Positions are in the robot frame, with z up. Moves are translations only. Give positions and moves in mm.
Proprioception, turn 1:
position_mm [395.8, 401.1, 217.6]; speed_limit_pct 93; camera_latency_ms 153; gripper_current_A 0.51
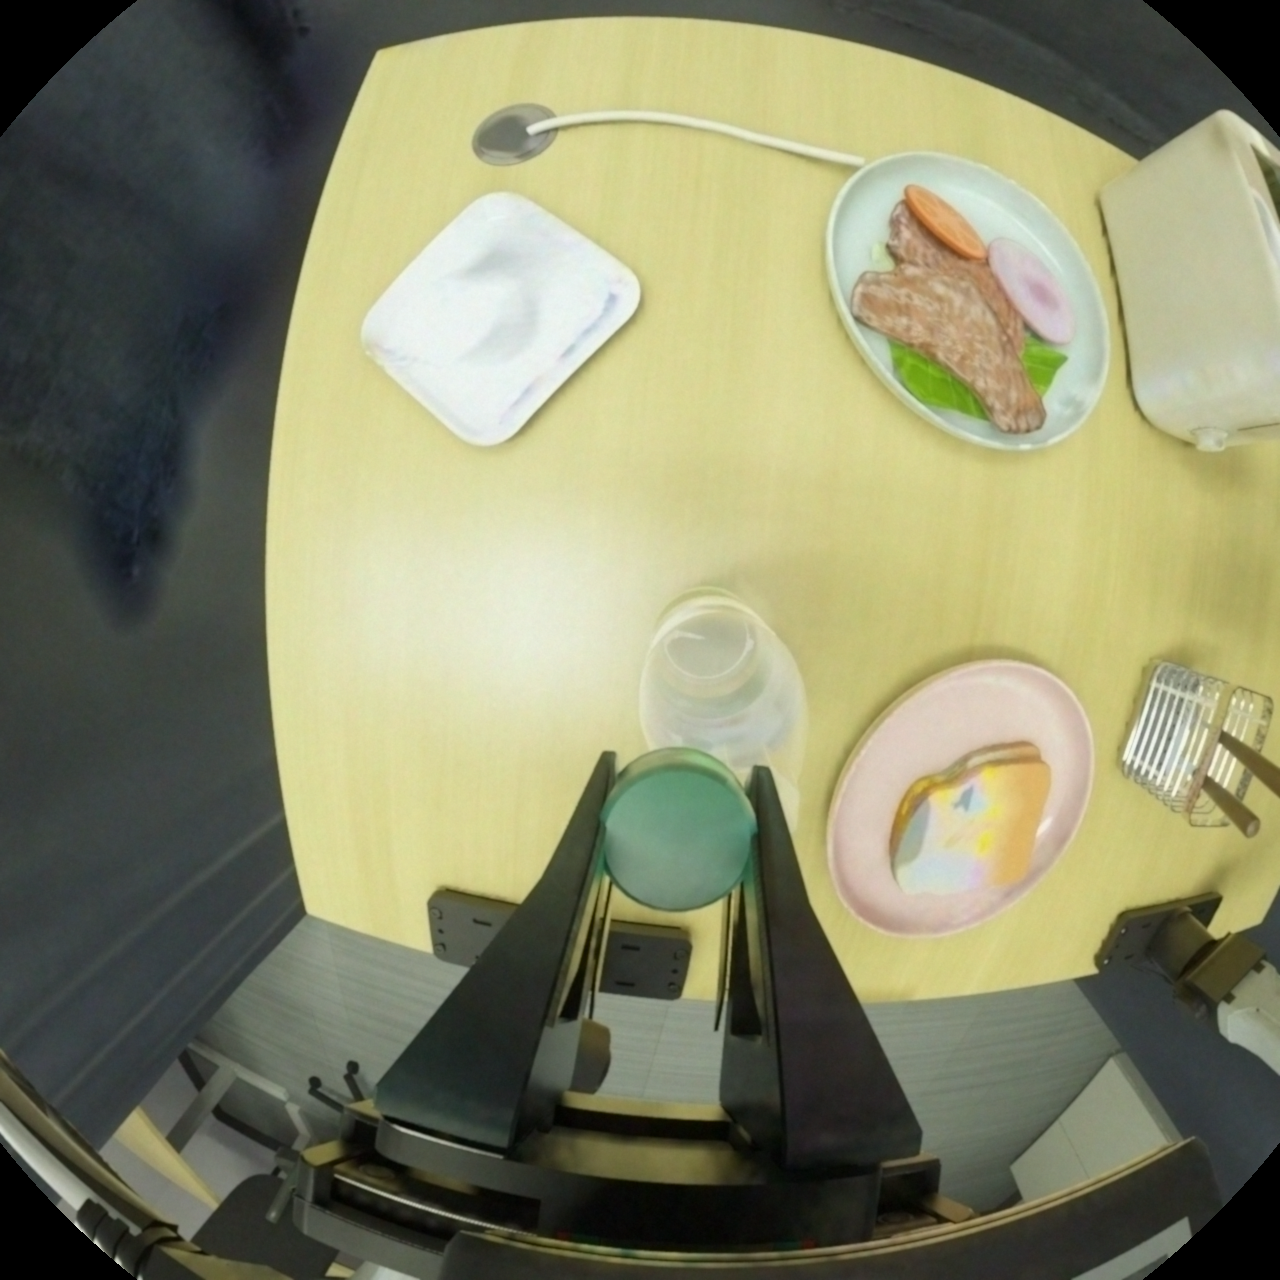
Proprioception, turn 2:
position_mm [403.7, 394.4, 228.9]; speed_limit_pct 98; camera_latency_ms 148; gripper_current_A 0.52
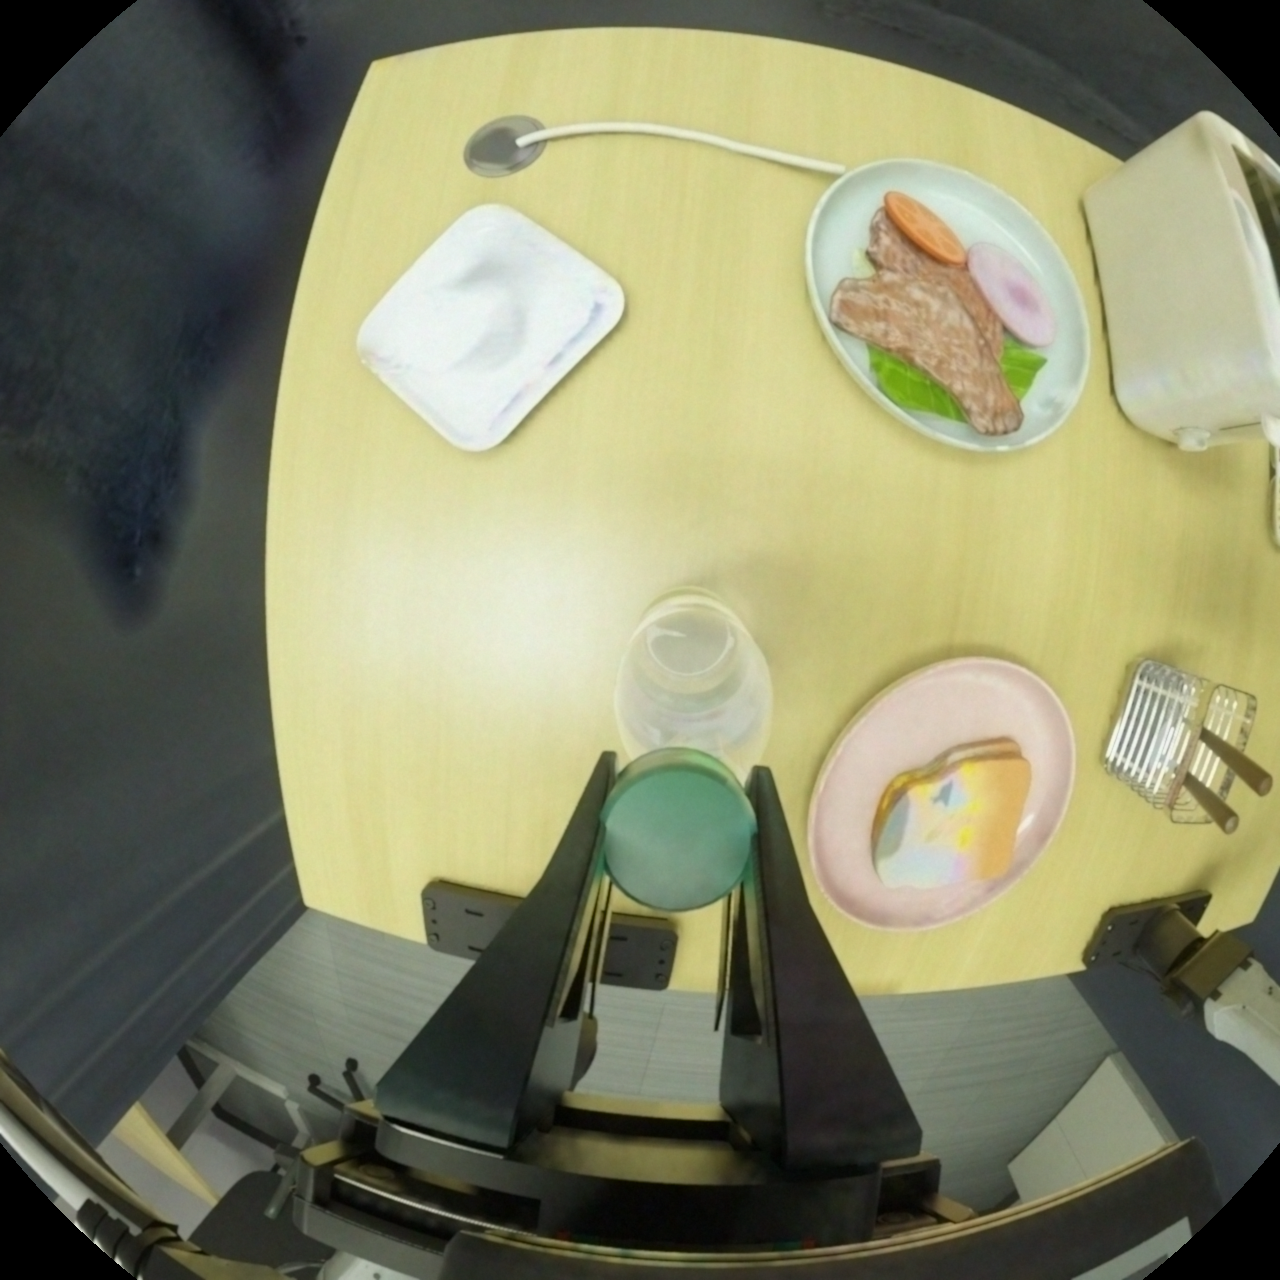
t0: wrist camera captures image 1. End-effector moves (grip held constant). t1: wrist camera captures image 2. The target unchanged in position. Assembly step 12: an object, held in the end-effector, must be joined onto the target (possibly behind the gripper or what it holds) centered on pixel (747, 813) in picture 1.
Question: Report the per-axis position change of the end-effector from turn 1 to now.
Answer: [7.9, -6.7, 11.3]
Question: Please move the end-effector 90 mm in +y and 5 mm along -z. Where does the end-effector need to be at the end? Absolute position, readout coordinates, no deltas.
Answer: [403.7, 484.4, 223.9]
